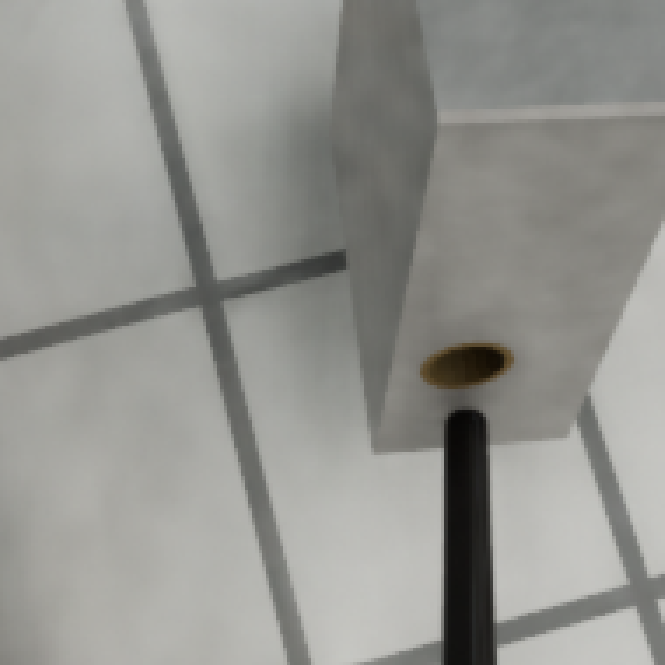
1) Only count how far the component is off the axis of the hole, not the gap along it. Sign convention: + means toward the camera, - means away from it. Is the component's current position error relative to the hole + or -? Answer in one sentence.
The error is -.

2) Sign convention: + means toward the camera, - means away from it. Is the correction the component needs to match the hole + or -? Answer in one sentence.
The correction is +.

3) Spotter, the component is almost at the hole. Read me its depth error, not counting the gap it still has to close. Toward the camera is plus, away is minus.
-9.2 mm

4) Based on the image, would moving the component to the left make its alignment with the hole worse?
Yes

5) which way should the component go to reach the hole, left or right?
right

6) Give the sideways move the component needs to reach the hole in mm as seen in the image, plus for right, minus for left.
+0.8 mm

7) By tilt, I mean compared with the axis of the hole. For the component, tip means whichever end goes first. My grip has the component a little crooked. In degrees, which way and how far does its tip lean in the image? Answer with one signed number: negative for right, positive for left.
-8°

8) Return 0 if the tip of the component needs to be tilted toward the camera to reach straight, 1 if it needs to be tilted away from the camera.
0

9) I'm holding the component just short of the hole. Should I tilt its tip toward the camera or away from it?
Toward the camera.

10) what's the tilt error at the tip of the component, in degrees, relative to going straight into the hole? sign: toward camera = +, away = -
-5°
